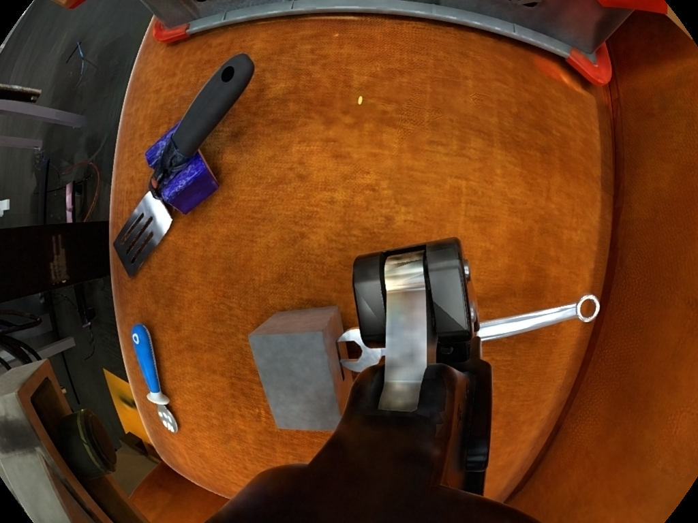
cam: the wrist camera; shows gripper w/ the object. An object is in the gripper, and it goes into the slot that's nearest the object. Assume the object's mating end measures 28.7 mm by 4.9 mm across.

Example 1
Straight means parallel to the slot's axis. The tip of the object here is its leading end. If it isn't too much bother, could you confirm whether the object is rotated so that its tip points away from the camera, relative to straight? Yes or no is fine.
Yes

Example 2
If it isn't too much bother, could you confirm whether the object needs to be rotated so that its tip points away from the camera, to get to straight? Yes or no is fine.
No

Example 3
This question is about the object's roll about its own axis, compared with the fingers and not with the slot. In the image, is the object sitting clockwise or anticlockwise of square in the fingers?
clockwise

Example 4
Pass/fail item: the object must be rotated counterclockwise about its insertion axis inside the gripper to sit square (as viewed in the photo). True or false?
True

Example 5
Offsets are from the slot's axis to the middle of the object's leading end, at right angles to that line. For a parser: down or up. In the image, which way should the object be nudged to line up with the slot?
down

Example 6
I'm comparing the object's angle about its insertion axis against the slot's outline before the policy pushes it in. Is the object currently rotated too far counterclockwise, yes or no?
No.

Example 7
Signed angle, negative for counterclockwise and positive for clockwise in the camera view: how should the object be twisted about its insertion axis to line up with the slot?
-8.8°
